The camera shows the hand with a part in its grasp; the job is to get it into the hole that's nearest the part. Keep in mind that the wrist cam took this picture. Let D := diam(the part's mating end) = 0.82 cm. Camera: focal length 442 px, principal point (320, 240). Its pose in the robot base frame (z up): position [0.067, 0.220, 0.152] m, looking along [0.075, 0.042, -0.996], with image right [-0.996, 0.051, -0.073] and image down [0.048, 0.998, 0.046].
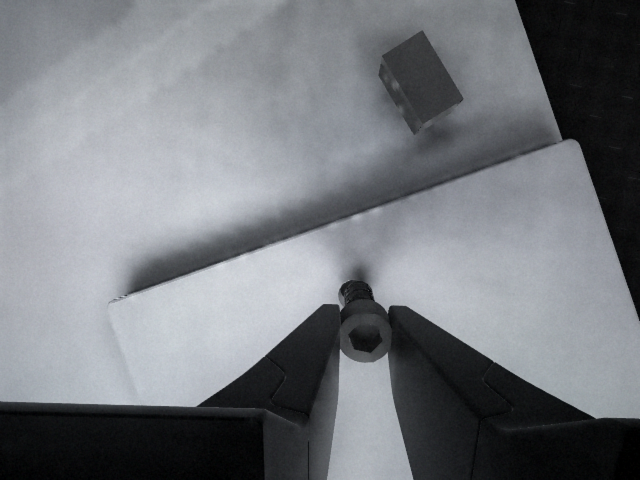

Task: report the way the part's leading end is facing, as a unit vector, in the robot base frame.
[0.04, -0.19, -0.98]
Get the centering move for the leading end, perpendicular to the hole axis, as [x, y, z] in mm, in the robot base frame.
[1.3, 1.1, 0.0]
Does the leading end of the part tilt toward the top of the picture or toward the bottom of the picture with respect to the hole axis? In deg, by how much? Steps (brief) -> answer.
Leading end at (358, 293)
20 mm back along its center line: (362, 322)
If it were straight, that would be at (359, 307)
The difference has a component of 15.4 px toward the bottom of the picture
At about 4.07 px/mm, that's 15.4 / 4.07 = 3.8 mm
Its back end leans asin(3.8 / 20) = 11° that way, so its leading end points toward the top of the picture
Answer: 11 degrees up
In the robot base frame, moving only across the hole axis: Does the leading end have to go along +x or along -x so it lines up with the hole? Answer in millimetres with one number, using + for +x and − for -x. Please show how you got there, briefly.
Move right ≈ -1.3 mm, along [-1.00, 0.05, 0.00]
Move toward the bottom of the picture ≈ 1.1 mm, along [0.05, 1.00, 0.00]
x: -1.3 × -1.0 + 1.1 × 0.05 = 1.4 mm
Answer: 1.4
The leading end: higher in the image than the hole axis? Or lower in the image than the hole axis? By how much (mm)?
1.1 mm higher
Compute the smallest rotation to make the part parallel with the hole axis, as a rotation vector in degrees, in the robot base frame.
[11, 2, 0]
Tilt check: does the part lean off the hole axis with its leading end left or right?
left
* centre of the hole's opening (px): (353, 295)
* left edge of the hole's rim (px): (338, 294)
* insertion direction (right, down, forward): [0.07, -0.05, 1.00]
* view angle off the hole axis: 10 degrees
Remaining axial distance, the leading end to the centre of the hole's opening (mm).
Hard to tell from nearly end-on: roughly 0 to 13 mm. A look from the side would settle it.
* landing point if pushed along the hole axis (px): (357, 291)
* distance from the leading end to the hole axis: 1.7 mm
